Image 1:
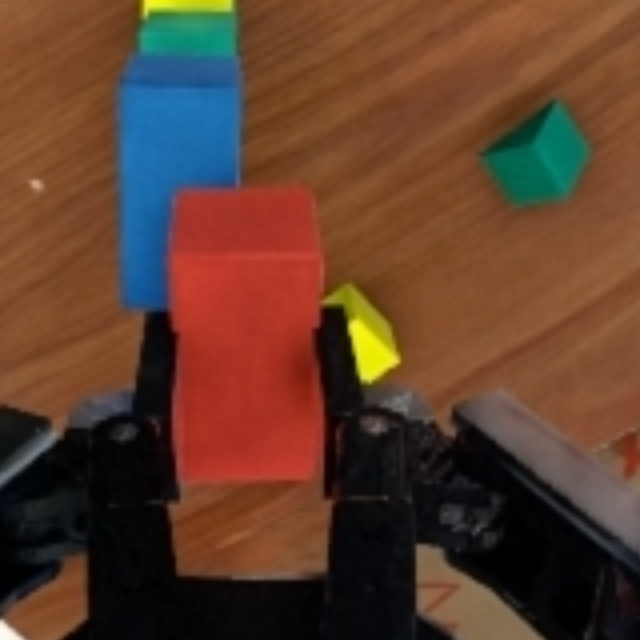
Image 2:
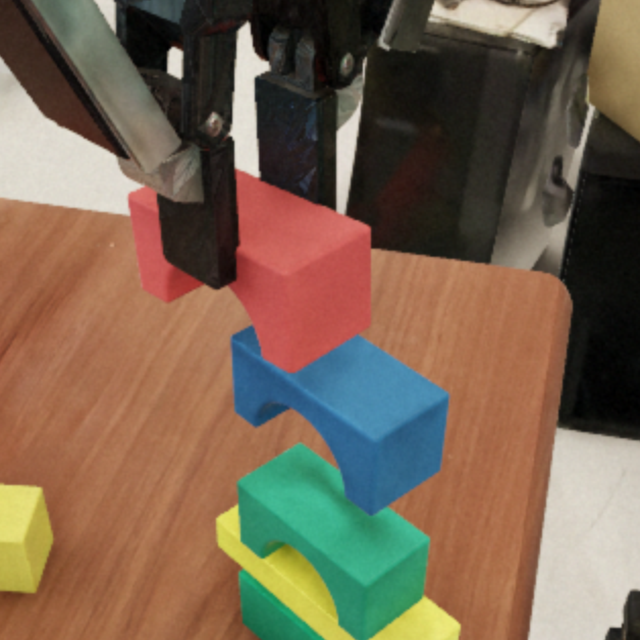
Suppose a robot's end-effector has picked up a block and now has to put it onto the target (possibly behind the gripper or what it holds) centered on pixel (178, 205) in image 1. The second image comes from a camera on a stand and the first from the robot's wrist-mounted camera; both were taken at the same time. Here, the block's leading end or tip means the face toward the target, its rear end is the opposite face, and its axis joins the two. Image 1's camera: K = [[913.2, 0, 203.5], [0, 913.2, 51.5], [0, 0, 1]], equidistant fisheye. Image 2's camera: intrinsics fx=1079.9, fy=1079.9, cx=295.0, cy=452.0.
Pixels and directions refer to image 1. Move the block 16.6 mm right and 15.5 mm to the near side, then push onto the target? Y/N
No. That move goes the wrong way. Tilt the block's rear end 3° to the near side, pivoting on its leading end. Twist it 3° clockwise, as seen from its rear end. Move the block 16.6 mm left and 15.5 mm to the near side. Then push it straight on.
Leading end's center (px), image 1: (244, 301)
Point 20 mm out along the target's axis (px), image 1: (173, 242)
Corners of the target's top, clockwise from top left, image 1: (116, 83), (242, 86), (234, 314), (120, 310)
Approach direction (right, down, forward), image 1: [0.03, -0.26, 0.97]
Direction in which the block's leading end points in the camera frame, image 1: [0.03, -0.32, 0.95]
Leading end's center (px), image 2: (253, 308)
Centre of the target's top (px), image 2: (336, 362)
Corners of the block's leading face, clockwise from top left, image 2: (140, 290), (220, 249), (373, 327), (291, 377)
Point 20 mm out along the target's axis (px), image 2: (338, 303)
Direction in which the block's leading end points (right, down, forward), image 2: [0.04, 0.76, 0.65]
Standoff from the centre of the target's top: 17.7 mm
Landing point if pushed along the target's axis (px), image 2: (254, 360)
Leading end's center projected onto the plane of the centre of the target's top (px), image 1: (243, 265)
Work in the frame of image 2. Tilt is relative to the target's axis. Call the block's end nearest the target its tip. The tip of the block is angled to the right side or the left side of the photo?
It is angled to the right side.
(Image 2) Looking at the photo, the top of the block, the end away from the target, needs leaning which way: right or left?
right
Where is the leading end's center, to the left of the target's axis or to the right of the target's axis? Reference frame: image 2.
Left
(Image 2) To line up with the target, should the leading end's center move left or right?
Right
